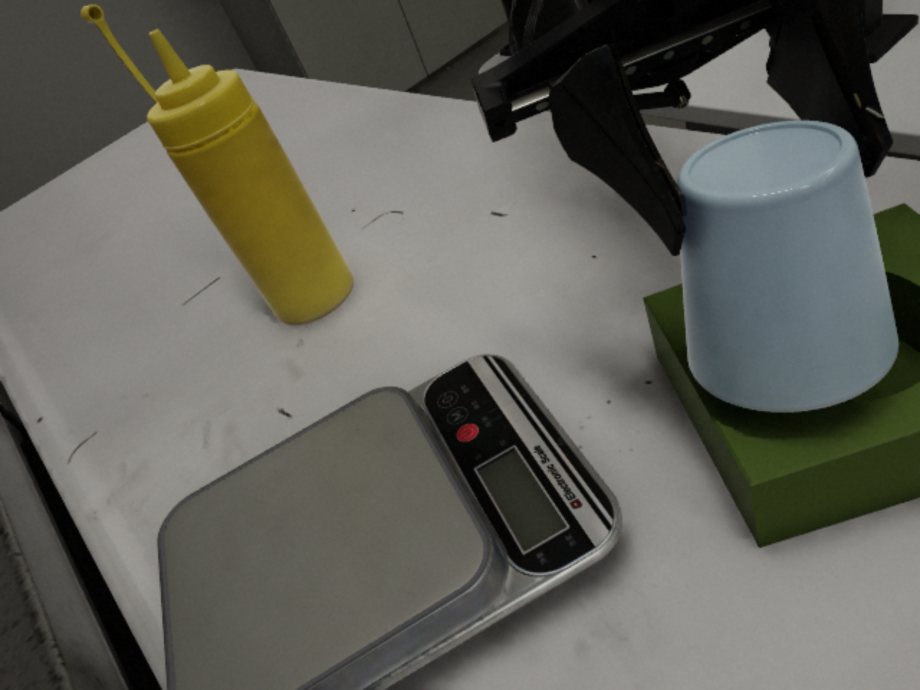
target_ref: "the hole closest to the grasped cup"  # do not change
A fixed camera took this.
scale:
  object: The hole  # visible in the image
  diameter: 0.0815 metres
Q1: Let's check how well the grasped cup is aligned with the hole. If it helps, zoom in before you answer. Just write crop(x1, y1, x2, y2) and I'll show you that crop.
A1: crop(440, 160, 920, 640)
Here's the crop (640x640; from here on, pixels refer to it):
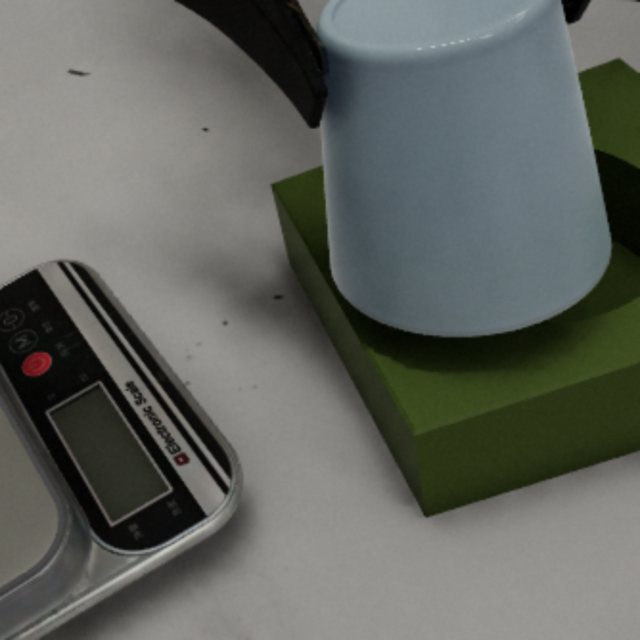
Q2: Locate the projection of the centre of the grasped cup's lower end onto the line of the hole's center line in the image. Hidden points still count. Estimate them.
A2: [522, 195]
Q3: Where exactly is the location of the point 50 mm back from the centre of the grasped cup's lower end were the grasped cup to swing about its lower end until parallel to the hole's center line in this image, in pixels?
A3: [452, 114]
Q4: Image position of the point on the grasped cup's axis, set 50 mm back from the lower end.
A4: [443, 103]
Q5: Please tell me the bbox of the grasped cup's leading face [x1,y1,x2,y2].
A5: [330, 173, 611, 337]
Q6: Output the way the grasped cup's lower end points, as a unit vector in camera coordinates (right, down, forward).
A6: [0.34, 0.77, 0.53]
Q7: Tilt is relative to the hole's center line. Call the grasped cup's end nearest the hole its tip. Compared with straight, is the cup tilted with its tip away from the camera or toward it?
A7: It's tilted with its tip toward the camera.
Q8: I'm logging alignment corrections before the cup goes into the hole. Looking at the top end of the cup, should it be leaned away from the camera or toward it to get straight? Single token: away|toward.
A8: toward
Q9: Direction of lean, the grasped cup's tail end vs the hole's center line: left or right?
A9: left
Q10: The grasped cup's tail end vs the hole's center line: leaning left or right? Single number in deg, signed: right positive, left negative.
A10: -3
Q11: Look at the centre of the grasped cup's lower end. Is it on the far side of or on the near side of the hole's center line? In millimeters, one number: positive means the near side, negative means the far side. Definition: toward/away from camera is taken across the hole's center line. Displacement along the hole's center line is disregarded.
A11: 22
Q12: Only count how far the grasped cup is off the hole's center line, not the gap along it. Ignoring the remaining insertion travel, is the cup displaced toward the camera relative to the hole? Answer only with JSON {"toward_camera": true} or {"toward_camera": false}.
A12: {"toward_camera": true}
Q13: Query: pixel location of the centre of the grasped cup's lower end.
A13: [462, 248]
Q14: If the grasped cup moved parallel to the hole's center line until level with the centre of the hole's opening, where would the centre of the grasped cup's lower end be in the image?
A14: [464, 277]
